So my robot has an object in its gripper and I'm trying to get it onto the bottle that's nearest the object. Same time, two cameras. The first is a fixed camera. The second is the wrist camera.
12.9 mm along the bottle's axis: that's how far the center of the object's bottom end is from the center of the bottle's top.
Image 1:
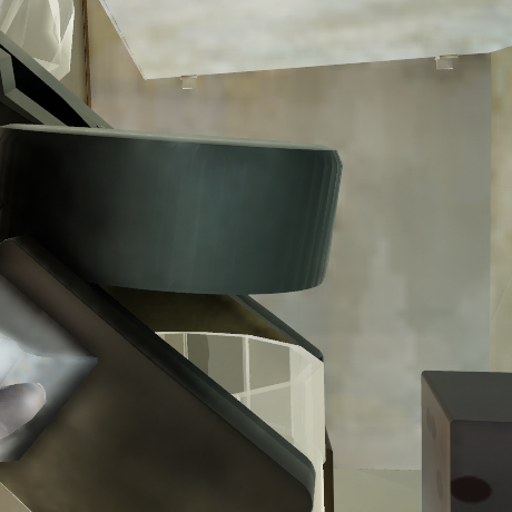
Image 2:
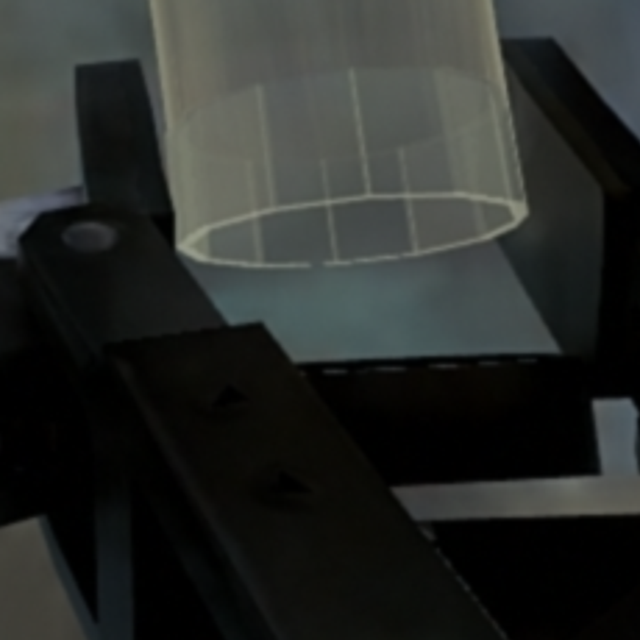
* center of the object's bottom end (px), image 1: (148, 259)
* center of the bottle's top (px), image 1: (171, 359)
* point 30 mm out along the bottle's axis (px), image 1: (163, 118)
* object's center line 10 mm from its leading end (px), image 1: (156, 178)
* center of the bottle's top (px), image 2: (350, 234)
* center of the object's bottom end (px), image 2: (363, 362)
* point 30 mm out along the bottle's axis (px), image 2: (393, 550)
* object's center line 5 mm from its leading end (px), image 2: (368, 416)
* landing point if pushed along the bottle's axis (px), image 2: (345, 230)
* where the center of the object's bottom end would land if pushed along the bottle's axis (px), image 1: (151, 360)

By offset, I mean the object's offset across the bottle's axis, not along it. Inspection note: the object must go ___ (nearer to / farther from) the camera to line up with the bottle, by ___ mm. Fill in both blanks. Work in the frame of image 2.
Farther from, 2.4 mm

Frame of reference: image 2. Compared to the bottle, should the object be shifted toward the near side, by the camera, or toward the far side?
Toward the far side, 2.4 mm.

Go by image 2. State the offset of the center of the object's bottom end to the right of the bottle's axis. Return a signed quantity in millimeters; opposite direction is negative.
-0.4

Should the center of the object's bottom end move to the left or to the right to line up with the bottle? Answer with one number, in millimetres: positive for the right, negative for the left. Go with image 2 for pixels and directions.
0.4

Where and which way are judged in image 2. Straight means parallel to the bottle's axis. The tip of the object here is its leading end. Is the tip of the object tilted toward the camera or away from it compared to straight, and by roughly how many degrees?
Toward the camera, 8°

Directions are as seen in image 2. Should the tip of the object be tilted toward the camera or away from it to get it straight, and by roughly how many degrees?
Away from the camera, 8°

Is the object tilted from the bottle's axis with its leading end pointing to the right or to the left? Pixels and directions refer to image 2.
right

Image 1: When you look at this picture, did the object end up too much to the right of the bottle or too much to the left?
left

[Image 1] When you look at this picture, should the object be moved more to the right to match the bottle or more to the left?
right
